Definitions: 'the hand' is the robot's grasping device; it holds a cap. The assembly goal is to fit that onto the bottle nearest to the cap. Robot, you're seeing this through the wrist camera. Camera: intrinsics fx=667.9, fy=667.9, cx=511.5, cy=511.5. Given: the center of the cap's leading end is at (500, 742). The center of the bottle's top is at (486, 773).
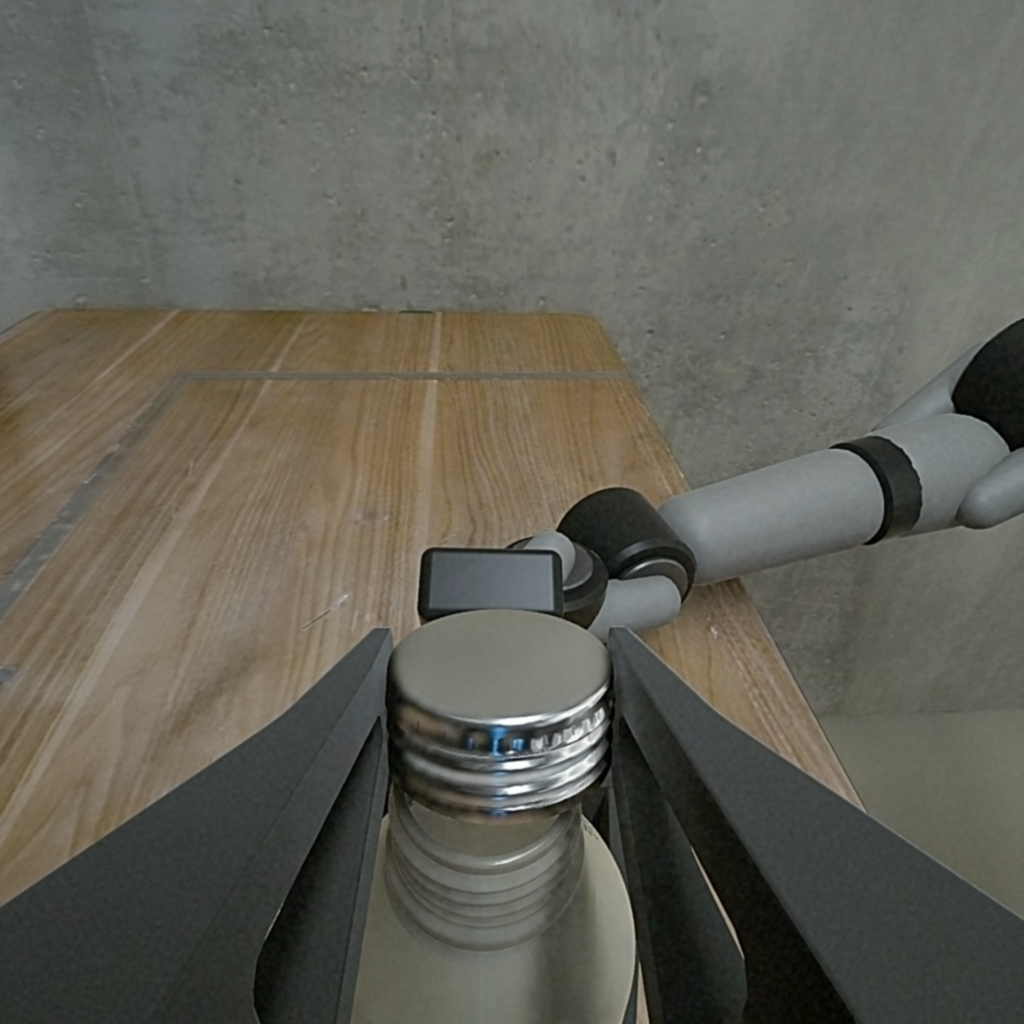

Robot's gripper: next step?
Swing the cap's back end 17° toward the camera, pivoting on its lower end. Move the cap 2.2 mm left. Then push it straight on.
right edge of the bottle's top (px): (580, 775)
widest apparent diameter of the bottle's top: 188 px
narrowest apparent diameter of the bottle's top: 167 px
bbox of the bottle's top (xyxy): [391, 699, 579, 866]
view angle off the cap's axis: 54°
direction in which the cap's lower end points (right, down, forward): [-0.01, 0.96, 0.29]
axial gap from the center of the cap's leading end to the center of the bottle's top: 7.4 mm
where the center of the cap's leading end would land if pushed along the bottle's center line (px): (499, 768)
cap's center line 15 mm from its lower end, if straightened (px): (502, 683)
